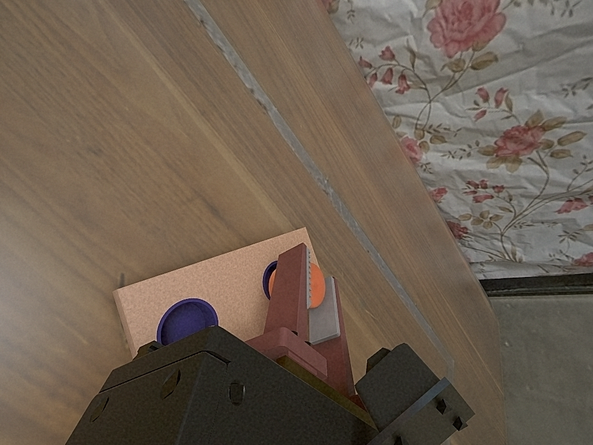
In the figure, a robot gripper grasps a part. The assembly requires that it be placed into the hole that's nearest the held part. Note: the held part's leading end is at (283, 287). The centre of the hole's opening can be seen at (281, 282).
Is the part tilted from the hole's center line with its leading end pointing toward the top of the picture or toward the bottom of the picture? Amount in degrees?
0 degrees
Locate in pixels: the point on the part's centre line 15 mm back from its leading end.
(301, 285)
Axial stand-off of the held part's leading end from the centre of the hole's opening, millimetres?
11.0 mm
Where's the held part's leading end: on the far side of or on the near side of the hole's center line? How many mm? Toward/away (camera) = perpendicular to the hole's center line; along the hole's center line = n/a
Near side, 6.8 mm
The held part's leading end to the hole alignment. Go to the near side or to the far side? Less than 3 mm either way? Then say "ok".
Far side
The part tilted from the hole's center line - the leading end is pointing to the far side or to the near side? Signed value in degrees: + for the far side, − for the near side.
-9
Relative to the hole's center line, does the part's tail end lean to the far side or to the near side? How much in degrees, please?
Far side, 9 degrees
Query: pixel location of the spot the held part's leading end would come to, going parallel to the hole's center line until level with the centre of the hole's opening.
(273, 288)
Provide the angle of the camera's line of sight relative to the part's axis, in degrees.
47 degrees
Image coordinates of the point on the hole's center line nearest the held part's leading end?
(290, 281)
